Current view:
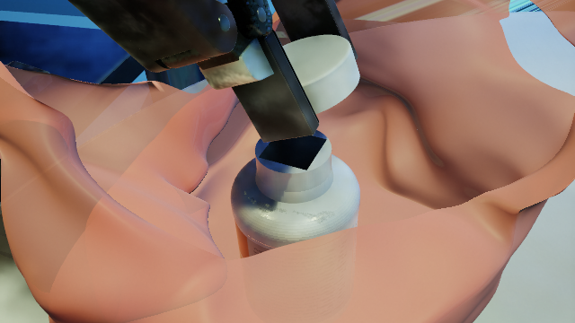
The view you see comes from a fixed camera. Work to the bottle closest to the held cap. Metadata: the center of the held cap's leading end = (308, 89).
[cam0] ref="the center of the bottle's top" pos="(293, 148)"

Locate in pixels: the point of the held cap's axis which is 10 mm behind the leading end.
(299, 66)

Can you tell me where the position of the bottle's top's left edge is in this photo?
(254, 149)

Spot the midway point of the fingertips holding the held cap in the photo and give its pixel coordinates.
(314, 100)

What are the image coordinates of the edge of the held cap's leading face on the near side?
(308, 116)

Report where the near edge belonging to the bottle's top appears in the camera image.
(293, 173)

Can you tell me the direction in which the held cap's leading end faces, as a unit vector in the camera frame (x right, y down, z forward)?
[0.34, 0.77, 0.54]

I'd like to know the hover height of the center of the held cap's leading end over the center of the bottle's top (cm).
2.77 cm

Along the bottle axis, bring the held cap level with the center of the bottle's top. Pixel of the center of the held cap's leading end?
(309, 148)

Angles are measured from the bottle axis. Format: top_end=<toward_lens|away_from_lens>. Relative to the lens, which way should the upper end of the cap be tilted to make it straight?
top_end=toward_lens

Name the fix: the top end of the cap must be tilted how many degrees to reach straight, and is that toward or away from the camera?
4.9 degrees toward the camera

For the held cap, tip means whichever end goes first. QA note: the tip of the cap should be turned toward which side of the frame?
Left

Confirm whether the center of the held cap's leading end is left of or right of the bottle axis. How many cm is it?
Right, 0.65 cm

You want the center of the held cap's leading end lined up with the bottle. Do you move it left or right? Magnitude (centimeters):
Left, 0.65 cm
